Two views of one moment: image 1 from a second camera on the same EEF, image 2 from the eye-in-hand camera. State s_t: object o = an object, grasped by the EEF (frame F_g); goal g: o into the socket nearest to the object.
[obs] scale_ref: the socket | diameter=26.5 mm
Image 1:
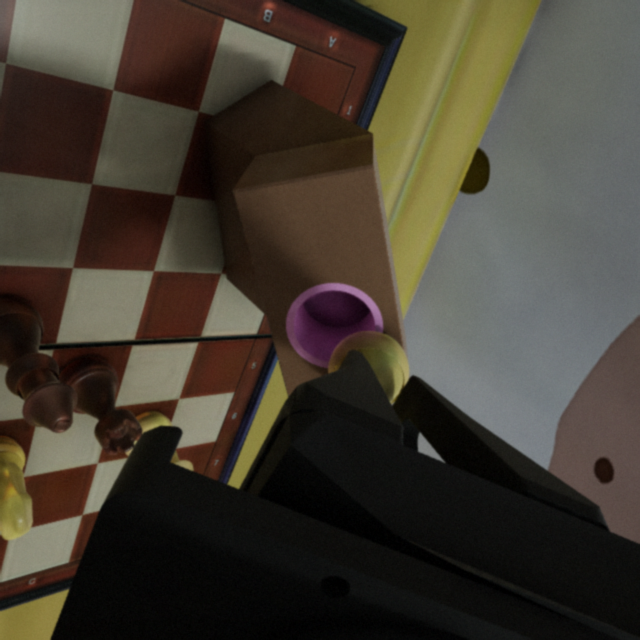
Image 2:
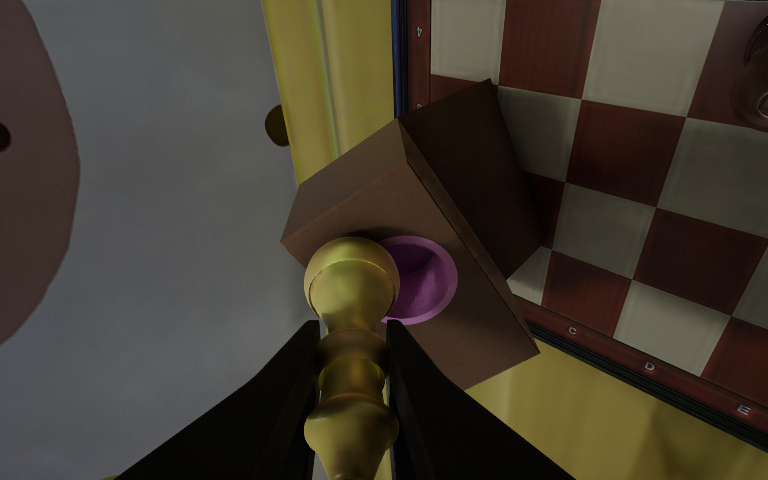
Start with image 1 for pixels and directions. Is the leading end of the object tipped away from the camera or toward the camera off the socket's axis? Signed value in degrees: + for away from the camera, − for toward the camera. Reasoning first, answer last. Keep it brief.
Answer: If it were straight, the object would be seen about 32° from end-on
It's seen about 30° from end-on
Its back end leans 32 - 30 = 2° toward the camera, so its leading end points away from the camera
Answer: 2
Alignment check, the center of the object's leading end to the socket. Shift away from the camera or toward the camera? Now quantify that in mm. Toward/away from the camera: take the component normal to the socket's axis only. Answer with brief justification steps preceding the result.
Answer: Image 1: leading end at (368, 363), socket at (334, 327)
Image 2: leading end at (352, 273), socket at (404, 282)
Let g be the gap along the axis, d the offset away from image 1's camera, and s the offset to the right in image 1
s ≈ 11.8 mm
In image 1 it looks 10.5 mm out along the axis: 0.48 g + 0.88 d - 0.05 s = 10.5
In image 2 it looks -4.3 mm out along the axis: 0.57 g - 0.8 d + 0.2 s = -4.3
Solving: g = 3.4 mm, d = 10.7 mm
Answer: 10.7 mm toward
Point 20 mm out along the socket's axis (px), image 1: (330, 359)
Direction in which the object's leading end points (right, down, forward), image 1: [0.09, -0.44, 0.89]
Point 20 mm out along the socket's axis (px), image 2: (409, 326)
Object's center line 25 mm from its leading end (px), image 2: (352, 333)
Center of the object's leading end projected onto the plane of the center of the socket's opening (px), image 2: (352, 267)
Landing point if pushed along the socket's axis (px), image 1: (368, 358)
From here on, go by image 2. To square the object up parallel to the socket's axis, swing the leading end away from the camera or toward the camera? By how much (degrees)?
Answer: 1 degree away
